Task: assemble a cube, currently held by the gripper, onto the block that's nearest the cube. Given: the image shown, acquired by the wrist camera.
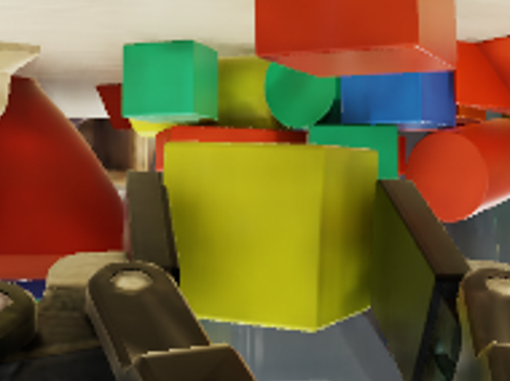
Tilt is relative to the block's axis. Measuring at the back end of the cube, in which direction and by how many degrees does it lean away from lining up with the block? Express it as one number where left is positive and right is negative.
+2°

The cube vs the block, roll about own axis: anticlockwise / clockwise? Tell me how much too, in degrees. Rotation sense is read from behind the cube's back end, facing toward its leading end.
clockwise, 1°

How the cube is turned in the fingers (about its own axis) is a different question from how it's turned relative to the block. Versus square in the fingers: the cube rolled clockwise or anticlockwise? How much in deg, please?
anticlockwise, 34°

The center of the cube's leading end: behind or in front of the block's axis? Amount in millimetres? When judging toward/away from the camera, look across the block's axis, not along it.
Unclear from this view: probably between 9.0 mm in front and 5.0 mm behind. I'd look again from closer, or from another side.

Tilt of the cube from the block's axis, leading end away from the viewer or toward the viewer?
toward

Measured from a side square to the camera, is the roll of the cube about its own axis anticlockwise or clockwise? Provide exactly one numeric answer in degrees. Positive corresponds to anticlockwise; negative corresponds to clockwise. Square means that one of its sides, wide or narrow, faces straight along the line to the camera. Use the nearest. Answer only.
23

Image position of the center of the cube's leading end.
x=276, y=145

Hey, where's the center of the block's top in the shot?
x=361, y=64

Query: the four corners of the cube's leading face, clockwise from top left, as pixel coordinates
x=162, y=141, x=323, y=144, x=379, y=149, x=238, y=146

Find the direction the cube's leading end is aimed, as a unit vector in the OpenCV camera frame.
[0.03, -1.00, -0.02]

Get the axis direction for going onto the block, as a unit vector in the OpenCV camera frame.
[0.01, -1.00, 0.02]

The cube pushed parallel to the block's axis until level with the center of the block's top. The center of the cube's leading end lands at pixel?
x=275, y=60
